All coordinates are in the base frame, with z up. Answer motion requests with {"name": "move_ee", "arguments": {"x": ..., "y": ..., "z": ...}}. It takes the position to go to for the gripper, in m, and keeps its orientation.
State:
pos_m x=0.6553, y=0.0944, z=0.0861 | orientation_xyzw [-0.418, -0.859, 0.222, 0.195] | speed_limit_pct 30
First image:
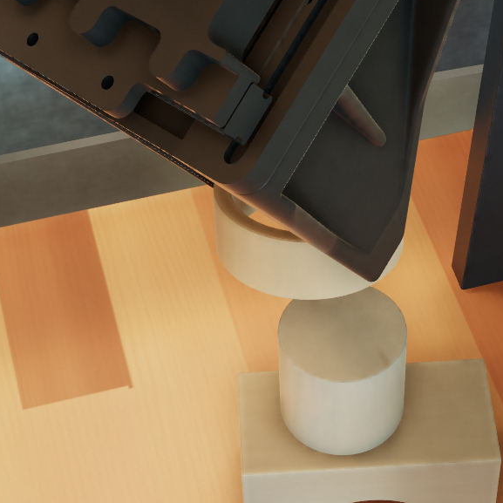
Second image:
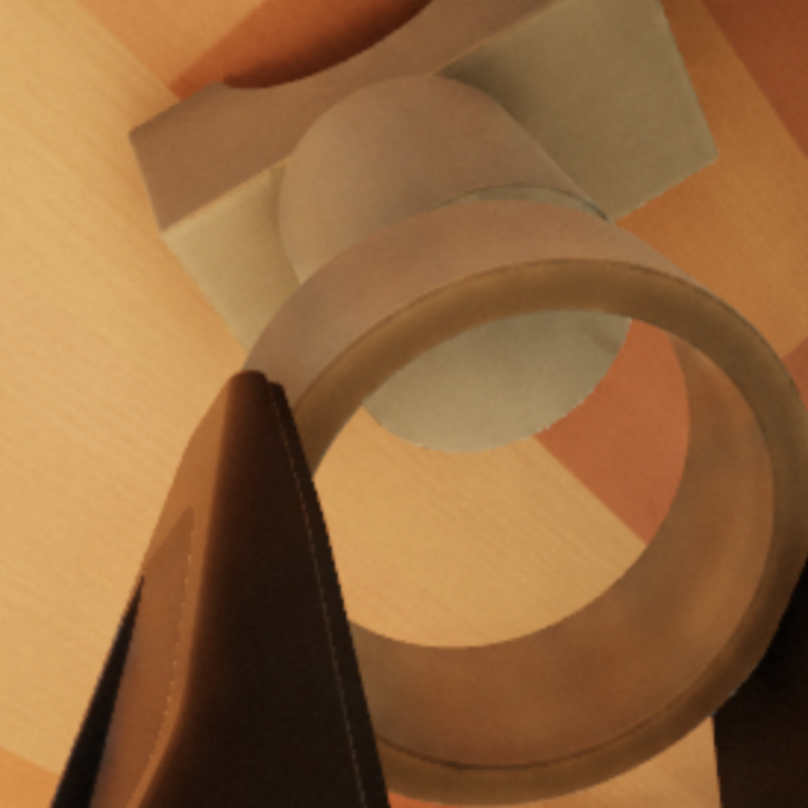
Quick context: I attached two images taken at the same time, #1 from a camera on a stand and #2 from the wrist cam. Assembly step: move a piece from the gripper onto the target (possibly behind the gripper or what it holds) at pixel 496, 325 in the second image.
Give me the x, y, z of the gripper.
x=0.6553, y=0.0944, z=0.0861
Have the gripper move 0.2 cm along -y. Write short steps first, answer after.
Now at x=0.6553, y=0.0944, z=0.0861
Move by x=0.0000, y=-0.0020, z=0.0000
x: 0.6553 + 0.0000 = 0.6553
y: 0.0944 - 0.0020 = 0.0924
z: 0.0861 + 0.0000 = 0.0861
So: {"name": "move_ee", "arguments": {"x": 0.6553, "y": 0.0924, "z": 0.0861}}
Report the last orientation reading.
[-0.418, -0.859, 0.222, 0.195]
